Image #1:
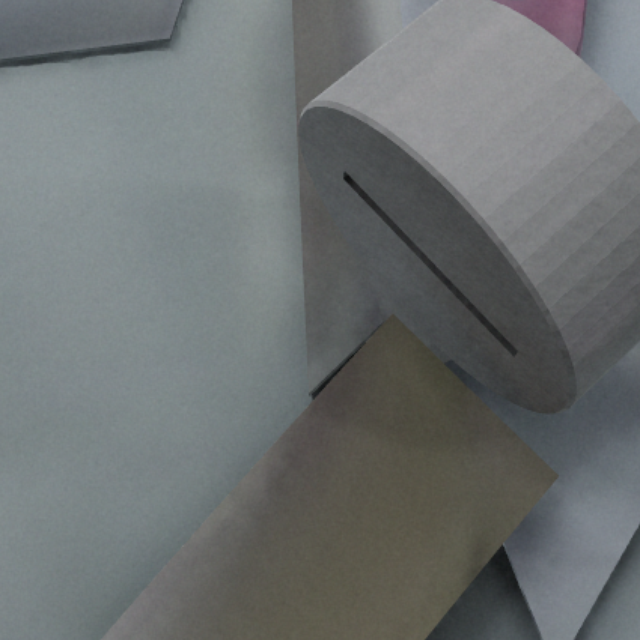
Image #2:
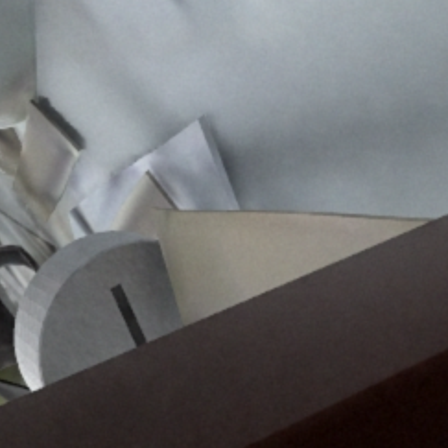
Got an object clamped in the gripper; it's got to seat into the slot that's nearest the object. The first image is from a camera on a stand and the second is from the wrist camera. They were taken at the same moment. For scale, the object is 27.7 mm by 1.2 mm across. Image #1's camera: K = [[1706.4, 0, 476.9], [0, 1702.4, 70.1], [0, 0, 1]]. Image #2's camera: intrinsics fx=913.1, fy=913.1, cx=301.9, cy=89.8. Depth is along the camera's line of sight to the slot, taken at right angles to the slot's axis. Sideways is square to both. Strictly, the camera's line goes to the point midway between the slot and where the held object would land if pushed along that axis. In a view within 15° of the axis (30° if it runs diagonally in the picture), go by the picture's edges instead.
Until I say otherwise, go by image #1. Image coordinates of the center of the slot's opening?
[428, 263]
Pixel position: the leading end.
[476, 392]
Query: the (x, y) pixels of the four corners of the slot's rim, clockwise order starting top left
[344, 170], [517, 351], [514, 357], [343, 178]
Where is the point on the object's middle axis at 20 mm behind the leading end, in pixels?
[370, 520]
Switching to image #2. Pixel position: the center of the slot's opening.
[140, 342]
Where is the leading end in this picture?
[168, 265]
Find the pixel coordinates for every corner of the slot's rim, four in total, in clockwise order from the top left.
[110, 289], [120, 283], [170, 394], [161, 400]
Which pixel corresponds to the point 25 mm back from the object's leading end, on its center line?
[200, 272]
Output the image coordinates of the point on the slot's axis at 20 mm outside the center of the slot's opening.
[176, 362]
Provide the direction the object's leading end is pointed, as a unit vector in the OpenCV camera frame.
[-0.40, 0.12, 0.91]
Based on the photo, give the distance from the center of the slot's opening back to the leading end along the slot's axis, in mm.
3.1
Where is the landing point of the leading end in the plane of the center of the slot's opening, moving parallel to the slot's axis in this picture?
[162, 263]
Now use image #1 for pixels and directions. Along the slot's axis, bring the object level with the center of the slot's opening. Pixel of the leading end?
[495, 375]
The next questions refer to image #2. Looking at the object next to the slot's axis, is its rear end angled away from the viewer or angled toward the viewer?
toward
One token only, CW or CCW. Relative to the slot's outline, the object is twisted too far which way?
CW
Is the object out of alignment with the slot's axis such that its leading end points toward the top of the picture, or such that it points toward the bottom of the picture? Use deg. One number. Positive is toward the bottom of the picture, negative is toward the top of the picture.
1
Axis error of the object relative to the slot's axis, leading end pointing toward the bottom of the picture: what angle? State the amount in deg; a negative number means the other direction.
1
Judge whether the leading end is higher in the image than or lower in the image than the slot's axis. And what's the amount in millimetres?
17.7 mm higher
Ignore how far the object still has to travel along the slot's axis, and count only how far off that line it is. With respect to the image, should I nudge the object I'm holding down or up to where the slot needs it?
down
